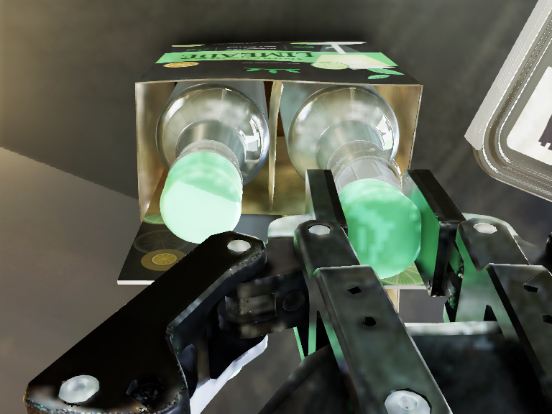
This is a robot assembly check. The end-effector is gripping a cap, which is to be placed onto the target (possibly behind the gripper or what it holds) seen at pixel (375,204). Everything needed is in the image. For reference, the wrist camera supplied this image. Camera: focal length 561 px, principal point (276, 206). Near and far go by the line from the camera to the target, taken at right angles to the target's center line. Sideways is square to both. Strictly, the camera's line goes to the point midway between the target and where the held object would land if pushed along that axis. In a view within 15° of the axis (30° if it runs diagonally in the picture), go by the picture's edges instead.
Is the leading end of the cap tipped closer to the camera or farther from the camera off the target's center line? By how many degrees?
farther, 10°
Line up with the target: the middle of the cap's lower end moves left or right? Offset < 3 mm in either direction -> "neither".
right
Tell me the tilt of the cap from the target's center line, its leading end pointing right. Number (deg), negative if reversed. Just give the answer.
-5
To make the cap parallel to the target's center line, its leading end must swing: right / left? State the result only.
right
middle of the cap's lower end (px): (366, 219)
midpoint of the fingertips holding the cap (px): (365, 199)
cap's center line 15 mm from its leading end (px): (377, 233)
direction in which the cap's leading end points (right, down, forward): [-0.04, -0.23, 0.97]
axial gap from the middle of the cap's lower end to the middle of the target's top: 10 mm
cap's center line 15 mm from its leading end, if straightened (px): (377, 242)
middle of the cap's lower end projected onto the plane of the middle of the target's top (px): (360, 205)
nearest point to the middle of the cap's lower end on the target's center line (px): (381, 218)
